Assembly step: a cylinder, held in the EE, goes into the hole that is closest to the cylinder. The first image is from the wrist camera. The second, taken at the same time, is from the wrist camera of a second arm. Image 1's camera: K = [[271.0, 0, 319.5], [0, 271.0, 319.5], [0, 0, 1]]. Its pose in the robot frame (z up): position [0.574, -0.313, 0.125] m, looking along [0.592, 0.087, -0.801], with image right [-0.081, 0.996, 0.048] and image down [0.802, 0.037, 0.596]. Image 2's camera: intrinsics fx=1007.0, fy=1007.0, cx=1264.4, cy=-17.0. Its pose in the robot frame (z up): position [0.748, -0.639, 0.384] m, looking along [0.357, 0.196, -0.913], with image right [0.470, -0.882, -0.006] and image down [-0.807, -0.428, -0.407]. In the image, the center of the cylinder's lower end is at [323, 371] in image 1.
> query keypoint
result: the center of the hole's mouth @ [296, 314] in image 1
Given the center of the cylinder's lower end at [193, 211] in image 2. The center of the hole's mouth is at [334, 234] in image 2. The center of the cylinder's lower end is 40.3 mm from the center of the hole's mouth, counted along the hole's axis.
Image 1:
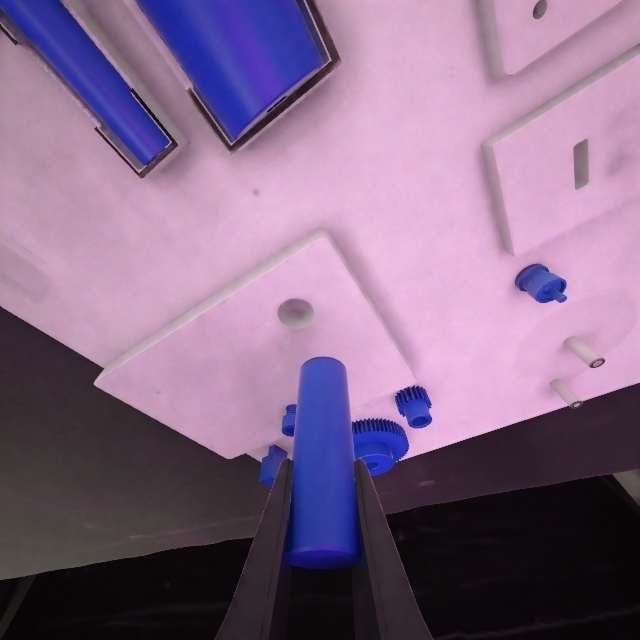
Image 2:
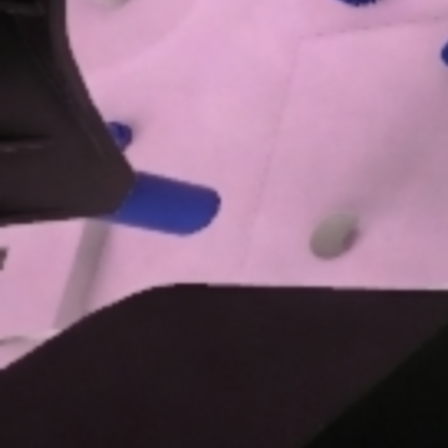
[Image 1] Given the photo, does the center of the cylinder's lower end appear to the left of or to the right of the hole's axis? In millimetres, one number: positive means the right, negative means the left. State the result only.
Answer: +10.3

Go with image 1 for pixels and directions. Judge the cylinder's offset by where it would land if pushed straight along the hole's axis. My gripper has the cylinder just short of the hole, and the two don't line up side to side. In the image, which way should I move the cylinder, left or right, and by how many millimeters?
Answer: Left, 10.3 mm

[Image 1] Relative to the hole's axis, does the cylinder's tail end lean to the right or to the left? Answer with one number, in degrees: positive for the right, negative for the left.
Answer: -3

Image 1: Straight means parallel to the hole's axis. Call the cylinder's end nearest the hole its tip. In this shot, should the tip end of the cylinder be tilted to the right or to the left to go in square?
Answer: It should be tilted to the left.

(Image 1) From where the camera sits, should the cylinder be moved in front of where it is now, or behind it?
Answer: behind

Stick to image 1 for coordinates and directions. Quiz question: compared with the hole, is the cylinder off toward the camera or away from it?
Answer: Toward it

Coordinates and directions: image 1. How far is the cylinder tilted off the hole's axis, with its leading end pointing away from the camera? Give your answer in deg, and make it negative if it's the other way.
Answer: -1

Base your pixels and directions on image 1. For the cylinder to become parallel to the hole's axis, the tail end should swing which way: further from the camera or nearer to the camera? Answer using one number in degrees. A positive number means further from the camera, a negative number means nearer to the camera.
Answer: -1
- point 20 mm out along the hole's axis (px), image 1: [294, 342]
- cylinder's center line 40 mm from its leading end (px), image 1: [323, 508]
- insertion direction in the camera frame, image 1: [-0.05, -0.60, 0.80]
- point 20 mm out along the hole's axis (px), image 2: [284, 223]
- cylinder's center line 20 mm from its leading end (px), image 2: [133, 198]
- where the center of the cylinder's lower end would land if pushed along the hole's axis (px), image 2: [304, 233]
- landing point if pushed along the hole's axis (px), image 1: [318, 306]
